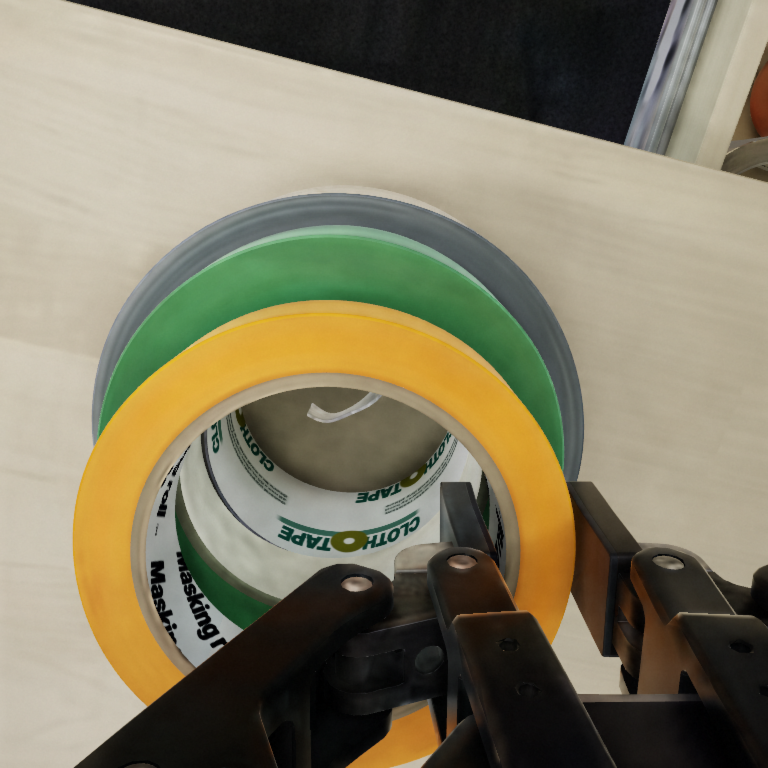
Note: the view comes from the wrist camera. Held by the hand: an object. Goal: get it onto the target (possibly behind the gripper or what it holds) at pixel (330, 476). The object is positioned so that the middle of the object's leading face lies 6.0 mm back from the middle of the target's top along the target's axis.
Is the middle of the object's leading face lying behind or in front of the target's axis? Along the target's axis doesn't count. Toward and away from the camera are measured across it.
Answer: behind
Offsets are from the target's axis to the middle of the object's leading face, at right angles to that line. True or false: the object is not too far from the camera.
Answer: False
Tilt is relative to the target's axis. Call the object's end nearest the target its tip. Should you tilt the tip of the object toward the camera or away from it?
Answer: toward
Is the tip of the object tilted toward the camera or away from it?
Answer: away
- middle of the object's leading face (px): x=332, y=518
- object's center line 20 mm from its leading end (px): x=326, y=556
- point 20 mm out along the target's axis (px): x=323, y=514
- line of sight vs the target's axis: 25.0°
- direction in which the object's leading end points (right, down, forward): [-0.01, -0.23, 0.97]
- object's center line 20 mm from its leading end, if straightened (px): x=325, y=562
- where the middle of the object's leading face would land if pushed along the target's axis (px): x=334, y=506
